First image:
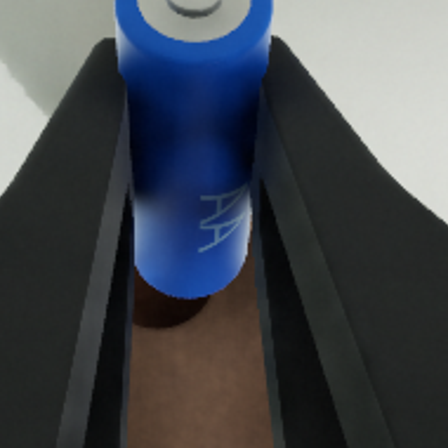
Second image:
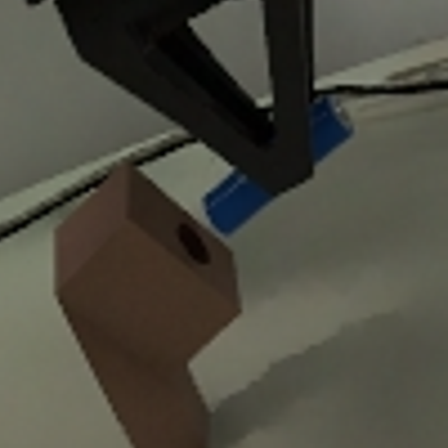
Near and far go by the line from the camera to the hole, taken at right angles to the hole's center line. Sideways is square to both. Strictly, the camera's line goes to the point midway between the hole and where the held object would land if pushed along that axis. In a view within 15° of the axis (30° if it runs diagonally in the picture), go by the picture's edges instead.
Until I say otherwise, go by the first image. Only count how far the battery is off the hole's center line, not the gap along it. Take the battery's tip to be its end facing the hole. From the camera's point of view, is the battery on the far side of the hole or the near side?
The near side

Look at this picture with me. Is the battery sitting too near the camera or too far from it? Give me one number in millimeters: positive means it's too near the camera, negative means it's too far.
+2.1 mm

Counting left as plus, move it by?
4.0 mm

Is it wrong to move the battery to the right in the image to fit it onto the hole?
Yes

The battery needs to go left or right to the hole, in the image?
Left

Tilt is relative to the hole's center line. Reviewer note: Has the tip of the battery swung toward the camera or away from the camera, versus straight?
The tip has swung 1.8° toward the camera.

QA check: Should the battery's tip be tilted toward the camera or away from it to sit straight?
The tip should be tilted 1.8° away from the camera.

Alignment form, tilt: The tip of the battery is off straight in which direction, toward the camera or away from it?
The tip is off straight by 1.8° toward the camera.
